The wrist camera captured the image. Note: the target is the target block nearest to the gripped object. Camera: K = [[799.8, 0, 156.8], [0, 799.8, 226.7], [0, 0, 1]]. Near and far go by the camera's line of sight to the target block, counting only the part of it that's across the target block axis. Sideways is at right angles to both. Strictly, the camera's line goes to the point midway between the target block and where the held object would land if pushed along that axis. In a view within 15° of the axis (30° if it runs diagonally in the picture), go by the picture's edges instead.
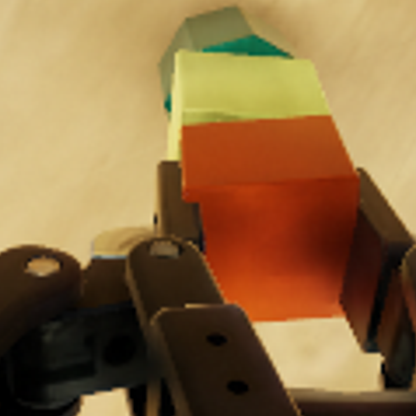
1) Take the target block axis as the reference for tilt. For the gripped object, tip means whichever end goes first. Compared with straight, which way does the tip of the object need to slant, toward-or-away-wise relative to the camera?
Away from the camera
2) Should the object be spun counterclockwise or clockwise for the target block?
Clockwise
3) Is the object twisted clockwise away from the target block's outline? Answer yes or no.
No
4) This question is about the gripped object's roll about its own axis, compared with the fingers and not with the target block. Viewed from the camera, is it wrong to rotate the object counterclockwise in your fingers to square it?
Yes
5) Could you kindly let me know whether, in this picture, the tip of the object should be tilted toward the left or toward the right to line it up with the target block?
The tip should be tilted toward the left.
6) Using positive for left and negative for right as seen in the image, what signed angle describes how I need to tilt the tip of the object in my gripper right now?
3°
